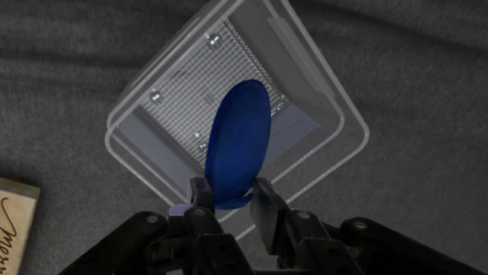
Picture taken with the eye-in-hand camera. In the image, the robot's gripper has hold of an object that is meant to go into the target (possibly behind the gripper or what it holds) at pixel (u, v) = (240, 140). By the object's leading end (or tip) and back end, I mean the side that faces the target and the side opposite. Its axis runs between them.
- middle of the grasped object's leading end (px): (236, 149)
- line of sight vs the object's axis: 24°
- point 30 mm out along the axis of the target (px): (261, 168)
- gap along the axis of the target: 5 mm
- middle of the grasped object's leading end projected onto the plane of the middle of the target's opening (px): (234, 145)
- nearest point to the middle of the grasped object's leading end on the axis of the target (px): (244, 144)
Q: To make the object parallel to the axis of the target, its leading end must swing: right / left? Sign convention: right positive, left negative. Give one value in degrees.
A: -4
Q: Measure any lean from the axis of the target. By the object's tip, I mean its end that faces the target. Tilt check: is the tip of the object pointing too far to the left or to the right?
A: right
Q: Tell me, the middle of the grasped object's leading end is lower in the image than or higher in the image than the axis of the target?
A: lower
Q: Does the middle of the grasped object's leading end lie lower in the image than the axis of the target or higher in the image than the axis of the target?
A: lower
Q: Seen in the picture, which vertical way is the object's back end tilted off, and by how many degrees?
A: Up, 4°
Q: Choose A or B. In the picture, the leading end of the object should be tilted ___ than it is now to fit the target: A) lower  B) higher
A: B
